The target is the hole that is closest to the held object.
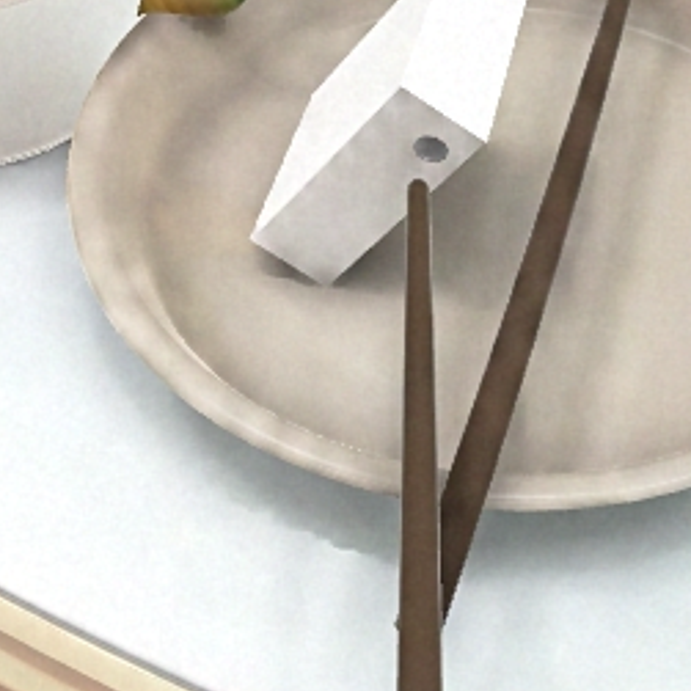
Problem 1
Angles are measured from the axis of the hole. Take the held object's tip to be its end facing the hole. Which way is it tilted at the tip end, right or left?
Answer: left
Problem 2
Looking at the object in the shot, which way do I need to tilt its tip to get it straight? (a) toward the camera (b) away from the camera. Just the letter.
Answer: a
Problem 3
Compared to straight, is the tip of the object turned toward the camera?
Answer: No
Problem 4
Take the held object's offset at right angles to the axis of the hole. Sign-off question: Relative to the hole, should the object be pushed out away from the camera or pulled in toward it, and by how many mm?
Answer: Out away from the camera, 3.1 mm
